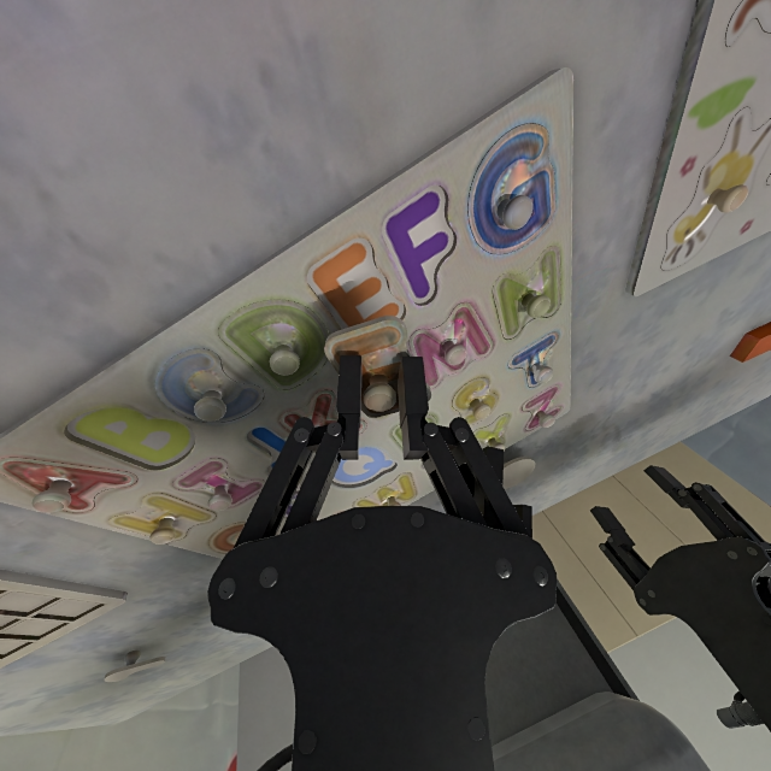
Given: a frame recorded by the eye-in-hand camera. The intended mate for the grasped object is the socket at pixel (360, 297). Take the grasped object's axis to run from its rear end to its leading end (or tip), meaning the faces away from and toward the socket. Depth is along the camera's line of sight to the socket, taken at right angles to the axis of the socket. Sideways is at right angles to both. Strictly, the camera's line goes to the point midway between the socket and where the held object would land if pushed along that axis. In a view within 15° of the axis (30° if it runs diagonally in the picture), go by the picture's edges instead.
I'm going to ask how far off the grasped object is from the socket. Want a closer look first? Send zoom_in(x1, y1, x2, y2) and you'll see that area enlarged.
zoom_in(200, 200, 460, 460)
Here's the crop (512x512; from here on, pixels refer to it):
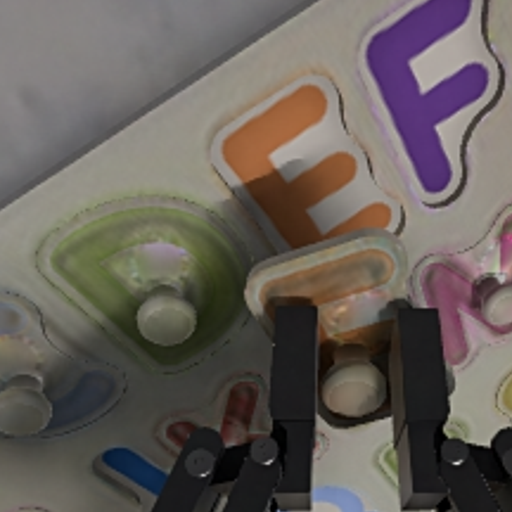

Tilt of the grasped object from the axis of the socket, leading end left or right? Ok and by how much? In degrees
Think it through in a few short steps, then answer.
Leading end at (357, 335)
10 mm back along its center line: (360, 369)
If it were straight, that would be at (374, 365)
The difference has a component of 14.1 px left
At about 5.31 px/mm, that's 14.1 / 5.31 = 2.7 mm
Its rear end leans asin(2.7 / 10) = 16° that way, so its leading end points right
Answer: 16° right

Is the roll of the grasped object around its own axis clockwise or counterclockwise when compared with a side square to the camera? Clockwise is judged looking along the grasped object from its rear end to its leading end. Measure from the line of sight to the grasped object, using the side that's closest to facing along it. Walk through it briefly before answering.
Across its leading end, its midline runs from (288, 357) to (431, 312)
Square to the camera, that would run from (281, 340) to (434, 330)
So it's rolled about 18° counterclockwise
Answer: Counterclockwise

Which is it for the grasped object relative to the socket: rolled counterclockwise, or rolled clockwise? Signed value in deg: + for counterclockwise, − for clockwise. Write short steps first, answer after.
Across its leading end, its midline runs from (288, 357) to (431, 312)
Matched to the socket, that would run from (293, 363) to (427, 304)
So it's rolled about 8° clockwise
Answer: -8

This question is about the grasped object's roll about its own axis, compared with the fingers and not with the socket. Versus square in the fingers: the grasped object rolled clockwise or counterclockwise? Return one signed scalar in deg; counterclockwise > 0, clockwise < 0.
23

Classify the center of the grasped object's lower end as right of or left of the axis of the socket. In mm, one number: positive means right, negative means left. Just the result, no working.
-7.8

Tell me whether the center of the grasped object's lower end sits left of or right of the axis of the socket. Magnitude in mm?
7.8 mm left

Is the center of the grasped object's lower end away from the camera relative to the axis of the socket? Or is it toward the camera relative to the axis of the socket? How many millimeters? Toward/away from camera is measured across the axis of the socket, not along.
13.0 mm away
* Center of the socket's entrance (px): (316, 191)
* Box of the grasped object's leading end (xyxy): [233, 213, 459, 424]
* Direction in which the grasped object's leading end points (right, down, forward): [-0.05, -0.69, 0.73]
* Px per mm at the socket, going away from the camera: 4.1
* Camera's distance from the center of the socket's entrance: 14.1 cm
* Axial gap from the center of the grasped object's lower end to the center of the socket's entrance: 35.6 mm
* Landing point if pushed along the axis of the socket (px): (313, 251)
